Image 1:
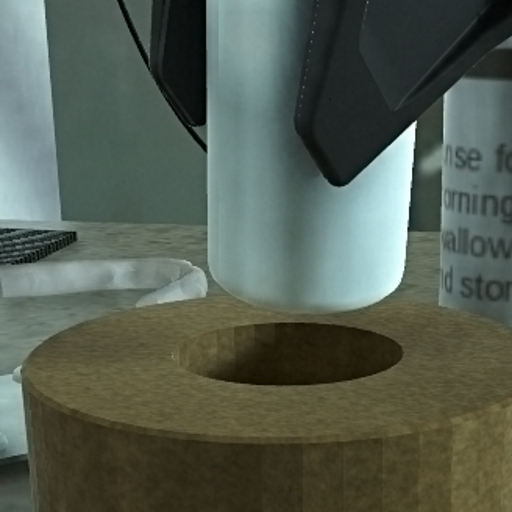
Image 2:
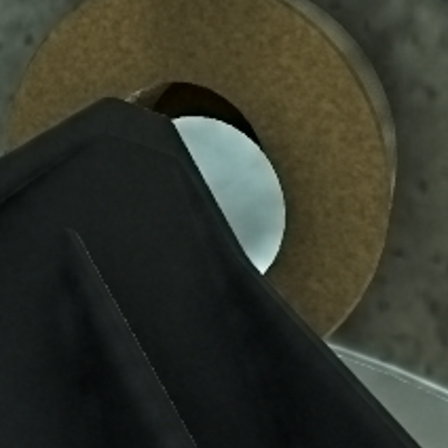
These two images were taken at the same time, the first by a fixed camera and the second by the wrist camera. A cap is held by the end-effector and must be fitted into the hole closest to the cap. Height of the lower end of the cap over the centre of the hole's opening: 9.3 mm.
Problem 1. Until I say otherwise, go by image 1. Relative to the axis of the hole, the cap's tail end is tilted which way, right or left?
Right
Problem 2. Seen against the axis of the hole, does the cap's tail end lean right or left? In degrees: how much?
Right, 2.6°
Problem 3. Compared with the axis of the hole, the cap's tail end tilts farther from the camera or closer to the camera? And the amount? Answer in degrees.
Closer, 10.7°
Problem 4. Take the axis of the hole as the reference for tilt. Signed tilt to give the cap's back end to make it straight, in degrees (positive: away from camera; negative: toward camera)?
+10.7°
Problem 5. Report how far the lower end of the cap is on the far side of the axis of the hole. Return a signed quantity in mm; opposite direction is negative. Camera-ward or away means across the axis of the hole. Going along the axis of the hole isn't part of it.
9
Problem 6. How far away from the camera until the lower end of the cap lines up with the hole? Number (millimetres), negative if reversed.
-9
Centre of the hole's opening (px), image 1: (288, 351)
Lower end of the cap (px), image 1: (305, 277)
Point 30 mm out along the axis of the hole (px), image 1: (285, 146)
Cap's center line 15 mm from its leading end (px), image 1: (309, 183)
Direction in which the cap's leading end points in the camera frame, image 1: [-0.07, 0.86, 0.51]
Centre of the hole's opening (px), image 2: (178, 171)
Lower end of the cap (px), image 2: (208, 198)
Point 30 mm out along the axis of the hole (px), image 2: (116, 213)
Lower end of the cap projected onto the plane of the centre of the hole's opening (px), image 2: (222, 186)
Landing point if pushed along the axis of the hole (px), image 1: (306, 336)
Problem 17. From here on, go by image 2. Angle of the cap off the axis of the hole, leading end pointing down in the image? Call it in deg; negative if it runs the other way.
-3.5
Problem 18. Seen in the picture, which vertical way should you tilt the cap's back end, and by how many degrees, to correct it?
Up, 3.5°
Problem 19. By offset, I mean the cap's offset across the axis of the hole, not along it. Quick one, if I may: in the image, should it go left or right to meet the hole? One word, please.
left
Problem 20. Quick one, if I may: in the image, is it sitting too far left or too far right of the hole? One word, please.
right
